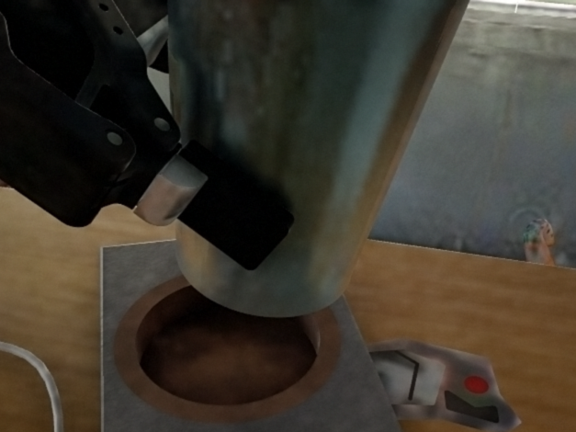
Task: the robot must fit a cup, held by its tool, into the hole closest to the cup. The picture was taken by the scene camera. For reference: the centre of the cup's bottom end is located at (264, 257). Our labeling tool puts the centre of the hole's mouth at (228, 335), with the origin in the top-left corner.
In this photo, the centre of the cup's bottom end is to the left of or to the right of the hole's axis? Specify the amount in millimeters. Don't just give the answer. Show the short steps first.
Lower end at (264, 257), hole at (228, 335)
Gap along the axis ≈ 23.1 mm
Pushed straight in, it lands at (264, 306)
Its miss has a component of 36.9 px to the right
Scale that way ≈ 2.68 px/mm
Offset = 36.9 / 2.68 = 13.8 mm
Final answer: 13.8 mm right
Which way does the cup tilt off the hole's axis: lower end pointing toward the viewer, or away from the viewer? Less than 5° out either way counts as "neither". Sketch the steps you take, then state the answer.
If it were straight, the cup would be seen about 54° from end-on
It's seen about 52° from end-on
Its top leans 54 - 52 = 2° toward the viewer, so its lower end points away from the viewer
Final answer: neither
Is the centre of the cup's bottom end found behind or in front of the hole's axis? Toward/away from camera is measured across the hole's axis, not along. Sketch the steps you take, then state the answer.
Lower end at (264, 257), hole at (228, 335)
Gap along the axis ≈ 23.1 mm
Pushed straight in, it lands at (264, 306)
Its miss has a component of 28.4 px away from the viewer
Scale that way ≈ 1.77 px/mm
Offset = 28.4 / 1.77 = 16.0 mm
Final answer: Behind
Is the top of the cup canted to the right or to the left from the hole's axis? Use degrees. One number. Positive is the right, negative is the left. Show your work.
Lower end at (264, 257)
50 mm back along its center line: (286, 135)
If it were straight, that would be at (263, 131)
The difference has a component of 22.5 px to the right
At about 3.11 px/mm, that's 22.5 / 3.11 = 7.2 mm
Its top leans asin(7.2 / 50) = 8° that way, so its lower end points to the left
Final answer: 8
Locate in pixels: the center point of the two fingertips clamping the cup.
(326, 196)
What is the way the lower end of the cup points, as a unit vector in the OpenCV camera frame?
[-0.14, 0.77, 0.62]
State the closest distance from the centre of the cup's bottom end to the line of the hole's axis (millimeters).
21.2
